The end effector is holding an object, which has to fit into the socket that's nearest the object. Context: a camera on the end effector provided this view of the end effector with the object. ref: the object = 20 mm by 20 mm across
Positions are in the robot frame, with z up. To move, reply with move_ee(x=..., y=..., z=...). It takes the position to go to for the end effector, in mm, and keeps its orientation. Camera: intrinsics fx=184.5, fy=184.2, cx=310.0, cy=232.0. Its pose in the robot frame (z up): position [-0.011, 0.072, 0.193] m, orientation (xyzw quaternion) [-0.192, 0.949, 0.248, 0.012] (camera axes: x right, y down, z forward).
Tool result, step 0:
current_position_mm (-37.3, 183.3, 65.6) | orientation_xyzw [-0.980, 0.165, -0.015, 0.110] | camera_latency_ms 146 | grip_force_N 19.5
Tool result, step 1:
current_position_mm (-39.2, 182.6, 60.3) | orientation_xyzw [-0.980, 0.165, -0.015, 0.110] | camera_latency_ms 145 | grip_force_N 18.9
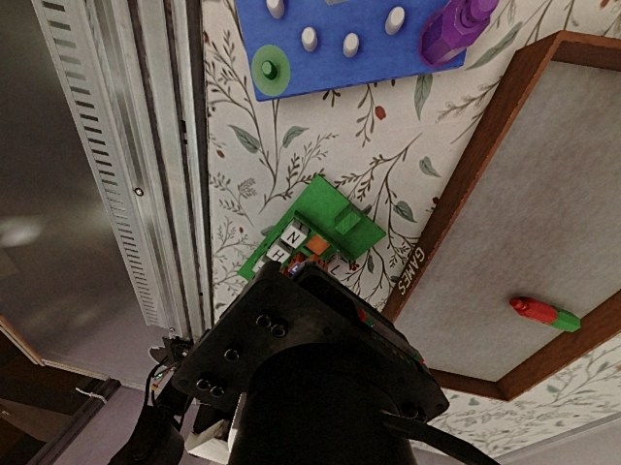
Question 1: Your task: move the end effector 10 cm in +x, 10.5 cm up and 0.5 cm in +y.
move_ee(x=60.8, y=187.6, z=165.3)
